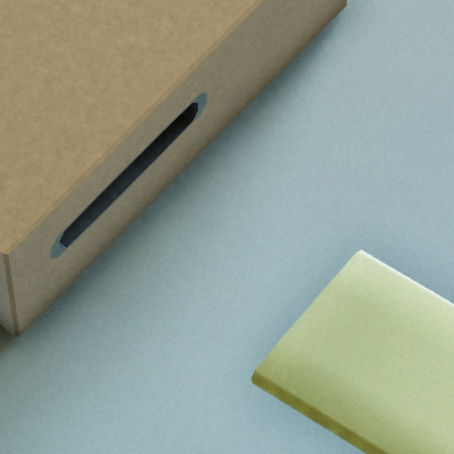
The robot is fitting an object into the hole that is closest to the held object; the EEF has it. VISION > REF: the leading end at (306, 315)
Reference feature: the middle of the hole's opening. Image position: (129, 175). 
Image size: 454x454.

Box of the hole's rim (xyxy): [58, 96, 198, 254]
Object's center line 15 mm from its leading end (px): (393, 367)
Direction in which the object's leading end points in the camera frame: [-0.76, -0.43, 0.49]
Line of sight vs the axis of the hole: 73°
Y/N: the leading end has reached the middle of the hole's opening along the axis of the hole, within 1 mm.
No
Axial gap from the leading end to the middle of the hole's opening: 36 mm
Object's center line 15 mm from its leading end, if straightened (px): (387, 383)
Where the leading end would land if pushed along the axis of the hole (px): (117, 157)
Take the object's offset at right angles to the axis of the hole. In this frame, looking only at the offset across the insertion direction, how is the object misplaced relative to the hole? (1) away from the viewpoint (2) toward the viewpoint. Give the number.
2
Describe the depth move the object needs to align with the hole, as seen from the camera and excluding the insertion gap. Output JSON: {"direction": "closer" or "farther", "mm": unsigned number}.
{"direction": "farther", "mm": 10}
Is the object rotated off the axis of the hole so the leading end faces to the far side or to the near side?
Far side
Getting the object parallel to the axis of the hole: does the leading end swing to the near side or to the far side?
Near side
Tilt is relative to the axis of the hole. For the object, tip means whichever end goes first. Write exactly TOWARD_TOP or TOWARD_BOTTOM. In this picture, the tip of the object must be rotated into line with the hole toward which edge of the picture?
TOWARD_TOP
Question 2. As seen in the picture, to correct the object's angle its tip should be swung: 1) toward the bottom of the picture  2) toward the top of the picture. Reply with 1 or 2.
2
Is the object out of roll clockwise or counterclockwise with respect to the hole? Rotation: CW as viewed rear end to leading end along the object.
Clockwise
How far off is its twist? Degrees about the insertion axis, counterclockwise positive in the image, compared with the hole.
-5
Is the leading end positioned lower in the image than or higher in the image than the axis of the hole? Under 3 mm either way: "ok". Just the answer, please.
ok
